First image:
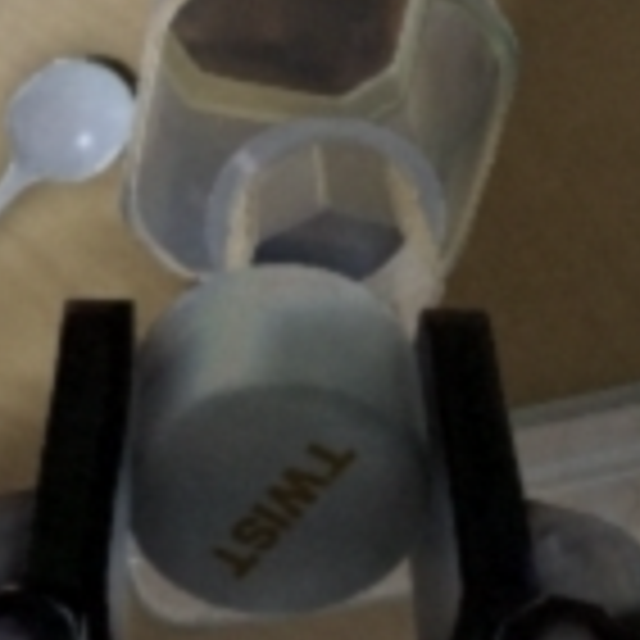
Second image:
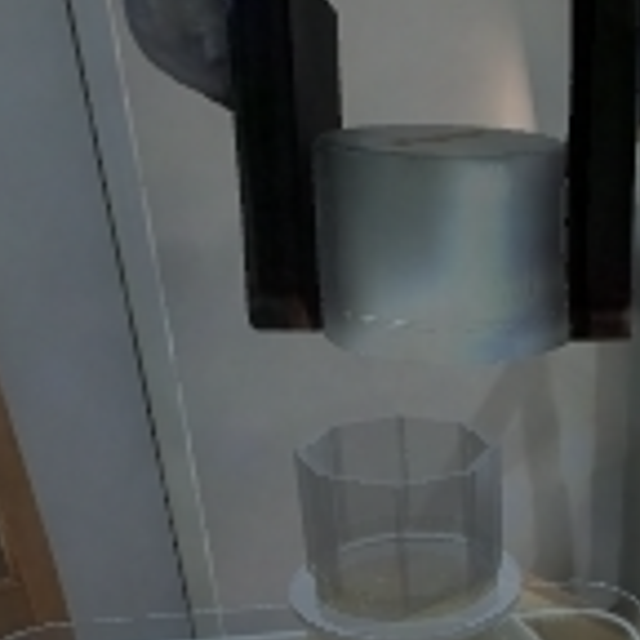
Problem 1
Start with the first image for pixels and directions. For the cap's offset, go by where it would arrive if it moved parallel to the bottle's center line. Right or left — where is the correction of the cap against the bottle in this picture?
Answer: Right
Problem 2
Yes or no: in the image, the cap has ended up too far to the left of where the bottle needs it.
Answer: Yes
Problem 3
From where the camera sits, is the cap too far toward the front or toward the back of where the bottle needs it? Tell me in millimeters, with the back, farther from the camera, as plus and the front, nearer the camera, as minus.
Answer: +2.5 mm
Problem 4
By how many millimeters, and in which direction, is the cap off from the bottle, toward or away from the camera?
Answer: 2.5 mm away from the camera
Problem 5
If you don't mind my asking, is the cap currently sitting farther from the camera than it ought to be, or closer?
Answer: farther
